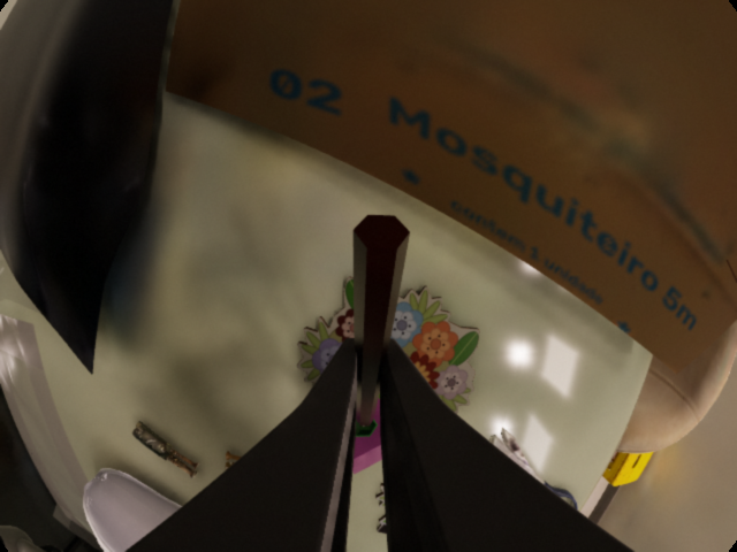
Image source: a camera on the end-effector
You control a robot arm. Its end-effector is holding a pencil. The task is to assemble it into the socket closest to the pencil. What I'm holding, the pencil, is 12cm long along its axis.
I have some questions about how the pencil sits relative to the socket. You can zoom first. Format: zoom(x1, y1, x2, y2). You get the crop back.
zoom(320, 370, 440, 490)
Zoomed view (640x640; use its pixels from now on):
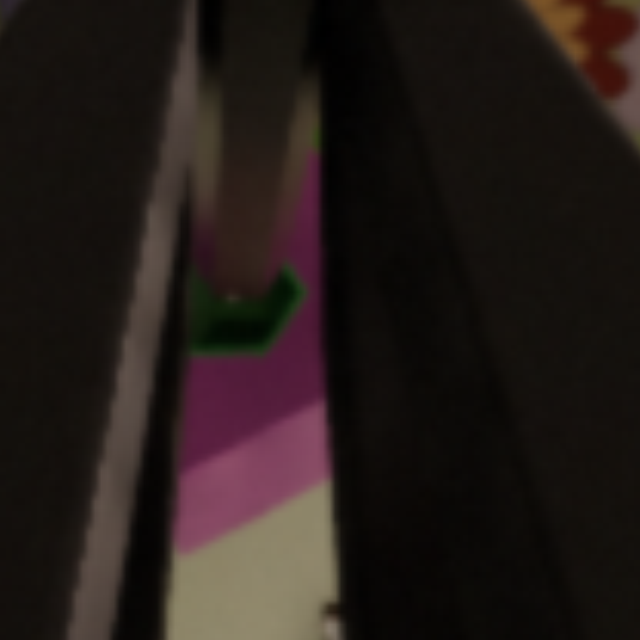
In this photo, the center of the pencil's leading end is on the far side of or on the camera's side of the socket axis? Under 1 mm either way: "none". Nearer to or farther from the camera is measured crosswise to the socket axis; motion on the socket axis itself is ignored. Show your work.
Leading end at [235, 295], socket at [230, 295]
Gap along the axis ≈ 1.0 mm
Pushed straight in, it lands at [235, 298]
Its miss has a component of 4.6 px towards the camera
Scale that way ≈ 10.37 px/mm
Offset = 4.6 / 10.37 = 0.4 mm
Answer: none
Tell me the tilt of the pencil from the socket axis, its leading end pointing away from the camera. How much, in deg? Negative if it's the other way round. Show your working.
If it were straight, the pencil would be seen about 20° from end-on
It's seen about 12° from end-on
Its back end leans 20 - 12 = 8° towards the camera, so its leading end points away from the camera
Answer: +8
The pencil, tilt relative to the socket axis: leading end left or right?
left
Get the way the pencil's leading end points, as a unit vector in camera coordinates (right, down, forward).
[-0.03, 0.63, 0.78]
